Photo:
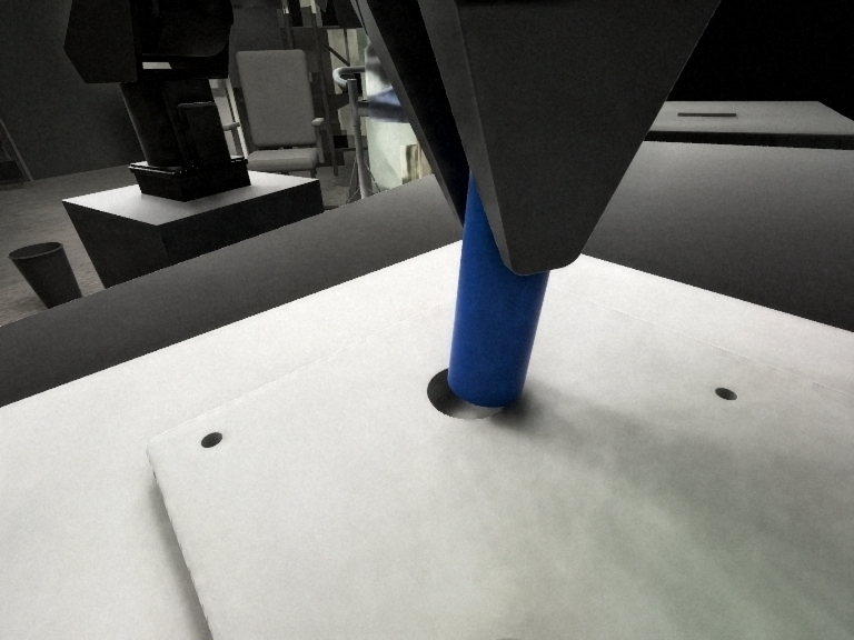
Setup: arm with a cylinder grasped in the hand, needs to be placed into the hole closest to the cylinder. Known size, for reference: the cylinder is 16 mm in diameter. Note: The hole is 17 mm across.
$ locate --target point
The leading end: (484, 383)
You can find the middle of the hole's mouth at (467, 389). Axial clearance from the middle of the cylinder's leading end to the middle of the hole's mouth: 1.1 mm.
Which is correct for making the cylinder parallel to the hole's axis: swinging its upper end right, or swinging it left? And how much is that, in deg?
left, 5°
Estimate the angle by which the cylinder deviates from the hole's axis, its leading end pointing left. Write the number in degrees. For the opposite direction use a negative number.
5
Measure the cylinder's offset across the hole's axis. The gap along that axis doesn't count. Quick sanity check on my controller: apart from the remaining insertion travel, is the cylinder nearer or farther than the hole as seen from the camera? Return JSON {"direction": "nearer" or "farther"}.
{"direction": "farther"}
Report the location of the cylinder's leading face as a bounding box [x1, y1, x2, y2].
[447, 361, 522, 409]
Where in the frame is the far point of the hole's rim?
(469, 365)
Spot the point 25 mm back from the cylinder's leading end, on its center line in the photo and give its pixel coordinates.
(502, 276)
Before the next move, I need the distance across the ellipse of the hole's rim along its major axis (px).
81 px
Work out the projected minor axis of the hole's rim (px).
53 px
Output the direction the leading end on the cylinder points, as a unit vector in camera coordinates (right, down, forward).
[-0.06, 0.86, 0.50]
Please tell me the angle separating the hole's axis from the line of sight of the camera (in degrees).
49°
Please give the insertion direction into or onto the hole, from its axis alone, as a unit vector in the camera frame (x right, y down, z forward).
[0.03, 0.86, 0.52]
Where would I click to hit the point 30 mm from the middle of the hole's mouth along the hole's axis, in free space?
(470, 259)
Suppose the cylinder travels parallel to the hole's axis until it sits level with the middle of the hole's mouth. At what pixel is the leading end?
(484, 387)
